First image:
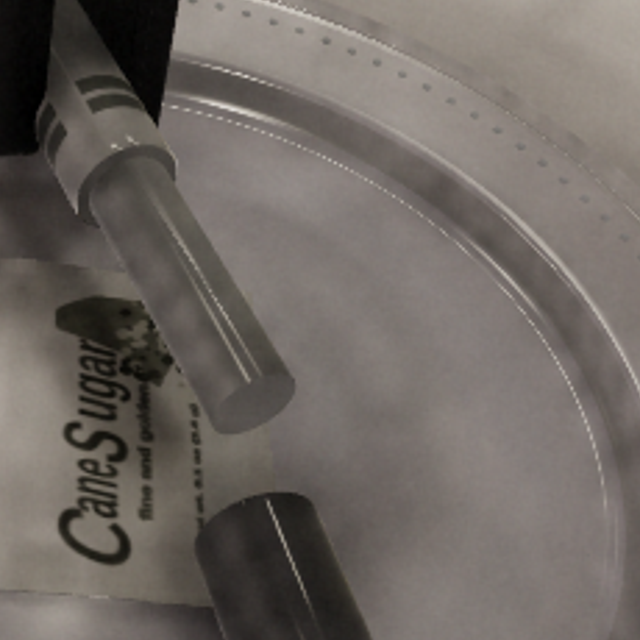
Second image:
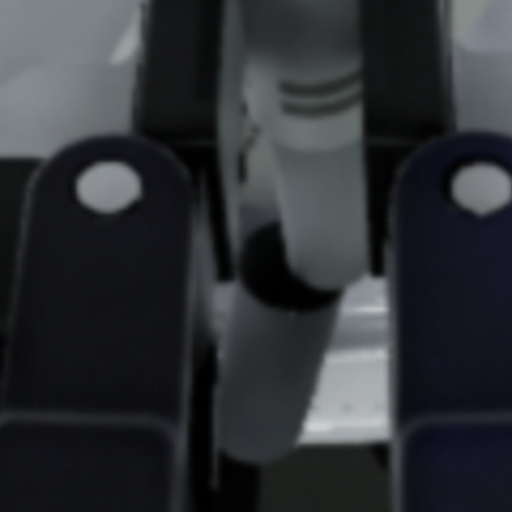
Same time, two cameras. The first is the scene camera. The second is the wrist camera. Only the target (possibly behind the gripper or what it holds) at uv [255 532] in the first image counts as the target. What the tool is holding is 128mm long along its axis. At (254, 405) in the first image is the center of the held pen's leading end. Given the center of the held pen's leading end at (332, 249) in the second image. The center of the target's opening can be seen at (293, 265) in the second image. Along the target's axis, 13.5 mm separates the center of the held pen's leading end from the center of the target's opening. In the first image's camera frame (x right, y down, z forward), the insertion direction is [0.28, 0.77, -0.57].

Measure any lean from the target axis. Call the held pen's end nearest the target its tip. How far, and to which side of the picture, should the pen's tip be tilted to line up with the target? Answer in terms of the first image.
6° to the left
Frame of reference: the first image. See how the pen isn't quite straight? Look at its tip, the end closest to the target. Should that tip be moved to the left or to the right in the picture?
Left
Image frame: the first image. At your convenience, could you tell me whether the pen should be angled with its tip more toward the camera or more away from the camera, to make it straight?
Toward
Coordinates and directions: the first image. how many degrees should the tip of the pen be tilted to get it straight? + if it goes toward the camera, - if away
+10°
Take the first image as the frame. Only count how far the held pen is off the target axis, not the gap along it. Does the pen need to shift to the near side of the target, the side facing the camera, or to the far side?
far
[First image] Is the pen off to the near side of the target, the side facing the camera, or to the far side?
near
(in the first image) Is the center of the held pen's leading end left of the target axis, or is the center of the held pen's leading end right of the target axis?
right
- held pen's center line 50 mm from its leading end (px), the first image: (85, 116)
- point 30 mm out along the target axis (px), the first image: (180, 344)
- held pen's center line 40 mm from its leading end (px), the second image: (315, 71)
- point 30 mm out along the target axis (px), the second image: (326, 128)
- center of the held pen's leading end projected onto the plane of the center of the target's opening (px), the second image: (316, 306)
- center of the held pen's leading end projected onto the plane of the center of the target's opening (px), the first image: (293, 496)
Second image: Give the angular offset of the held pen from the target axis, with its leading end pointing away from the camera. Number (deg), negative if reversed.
8
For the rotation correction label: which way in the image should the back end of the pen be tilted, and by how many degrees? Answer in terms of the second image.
Right, 9°
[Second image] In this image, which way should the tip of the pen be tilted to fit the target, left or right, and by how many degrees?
Left, 9 degrees
